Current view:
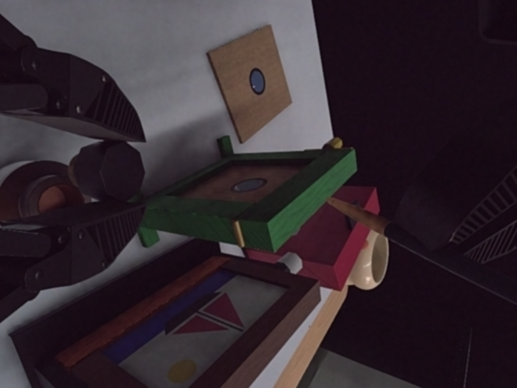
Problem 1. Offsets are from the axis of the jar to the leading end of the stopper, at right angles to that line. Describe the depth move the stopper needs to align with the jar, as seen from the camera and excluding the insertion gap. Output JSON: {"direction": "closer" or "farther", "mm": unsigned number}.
{"direction": "closer", "mm": 2.3}
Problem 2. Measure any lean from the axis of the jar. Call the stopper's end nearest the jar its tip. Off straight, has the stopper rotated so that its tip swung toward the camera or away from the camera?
Toward the camera
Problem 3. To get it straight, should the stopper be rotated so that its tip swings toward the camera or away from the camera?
Away from the camera
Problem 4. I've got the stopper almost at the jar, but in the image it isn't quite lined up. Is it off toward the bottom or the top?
top
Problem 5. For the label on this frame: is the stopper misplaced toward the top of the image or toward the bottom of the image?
Top
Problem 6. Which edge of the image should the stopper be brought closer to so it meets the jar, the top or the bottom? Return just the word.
bottom
